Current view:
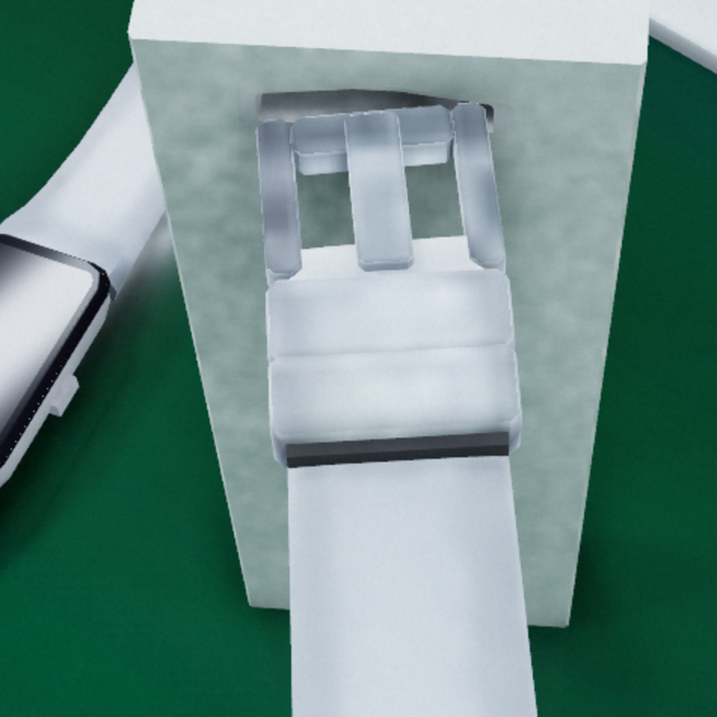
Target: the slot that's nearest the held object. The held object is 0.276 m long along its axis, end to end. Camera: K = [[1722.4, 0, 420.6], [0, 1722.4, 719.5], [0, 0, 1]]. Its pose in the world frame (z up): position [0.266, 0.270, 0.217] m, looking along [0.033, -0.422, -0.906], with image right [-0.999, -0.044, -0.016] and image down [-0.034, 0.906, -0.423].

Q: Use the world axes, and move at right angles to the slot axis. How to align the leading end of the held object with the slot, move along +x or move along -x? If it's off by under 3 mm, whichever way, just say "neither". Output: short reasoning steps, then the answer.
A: Move right ≈ 0.1 mm, along [-0.99, 0.04, -0.13]
Move farther from the camera ≈ 3.5 mm, along [0.13, 0.00, -0.99]
x: 0.1 × -0.99 + 3.5 × 0.13 = 0.4 mm
=> neither
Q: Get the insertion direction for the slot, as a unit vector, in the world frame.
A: [-0.04, -1.00, 0.00]
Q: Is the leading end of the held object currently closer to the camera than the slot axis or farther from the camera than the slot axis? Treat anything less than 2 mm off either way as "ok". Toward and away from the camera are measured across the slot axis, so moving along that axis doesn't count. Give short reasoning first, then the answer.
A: Leading end at [372, 112], slot at [374, 108]
Gap along the axis ≈ 3.8 mm
Pushed straight in, it lands at [376, 80]
Its miss has a component of 28.2 px closer to the camera
Scale that way ≈ 8.17 px/mm
Offset = 28.2 / 8.17 = 3.5 mm
=> closer
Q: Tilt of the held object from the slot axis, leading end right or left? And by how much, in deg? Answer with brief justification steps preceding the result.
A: Leading end at [372, 112]
50 mm back along its center line: [396, 609]
If it were straight, that would be at [312, 603]
The difference has a component of 83.8 px right
At about 12.95 px/mm, that's 83.8 / 12.95 = 6.5 mm
Its rear end leans asin(6.5 / 50) = 7° that way, so its leading end points left
=> 7 degrees left
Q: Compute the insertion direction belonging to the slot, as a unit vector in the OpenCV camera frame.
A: [0.08, -0.90, 0.42]
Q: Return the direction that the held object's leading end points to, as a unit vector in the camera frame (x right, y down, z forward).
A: [-0.05, -0.91, 0.40]
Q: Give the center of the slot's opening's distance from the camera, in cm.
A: 16.8 cm
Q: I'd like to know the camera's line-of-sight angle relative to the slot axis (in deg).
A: 46
